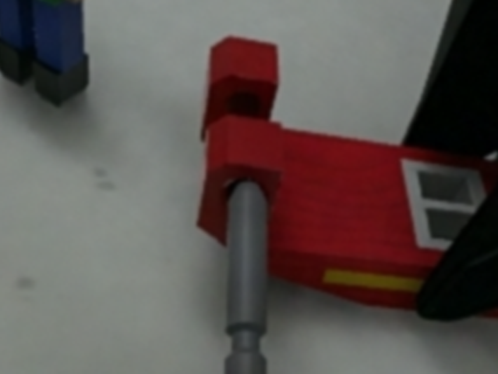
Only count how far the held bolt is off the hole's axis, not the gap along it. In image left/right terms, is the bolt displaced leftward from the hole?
No
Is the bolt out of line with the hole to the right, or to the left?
right
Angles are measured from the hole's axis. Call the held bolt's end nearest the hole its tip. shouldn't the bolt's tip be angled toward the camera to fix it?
no
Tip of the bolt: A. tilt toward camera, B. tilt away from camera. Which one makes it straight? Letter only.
B
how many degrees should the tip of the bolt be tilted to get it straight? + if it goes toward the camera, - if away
-5°
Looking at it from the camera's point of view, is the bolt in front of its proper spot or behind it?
front
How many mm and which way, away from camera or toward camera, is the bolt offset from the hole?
3.5 mm toward the camera.
